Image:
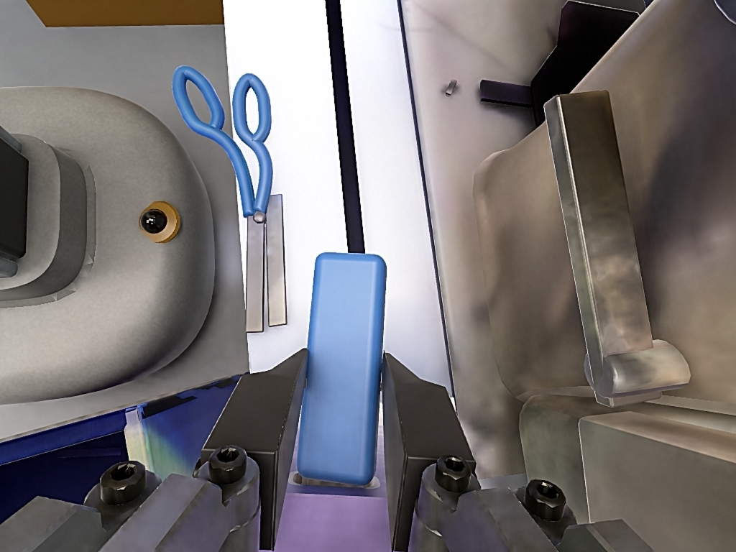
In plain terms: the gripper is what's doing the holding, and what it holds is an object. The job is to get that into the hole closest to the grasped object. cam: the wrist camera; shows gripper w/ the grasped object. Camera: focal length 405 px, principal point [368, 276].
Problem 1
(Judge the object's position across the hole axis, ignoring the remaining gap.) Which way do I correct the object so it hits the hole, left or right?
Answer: left

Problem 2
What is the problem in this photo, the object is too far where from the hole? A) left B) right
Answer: B

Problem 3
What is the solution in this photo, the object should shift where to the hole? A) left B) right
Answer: A

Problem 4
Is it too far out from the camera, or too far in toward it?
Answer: Too far in toward the camera, 2.0 mm.

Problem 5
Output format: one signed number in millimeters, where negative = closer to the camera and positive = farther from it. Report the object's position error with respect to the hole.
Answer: -2.0

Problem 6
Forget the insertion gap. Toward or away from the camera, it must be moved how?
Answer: Away from the camera
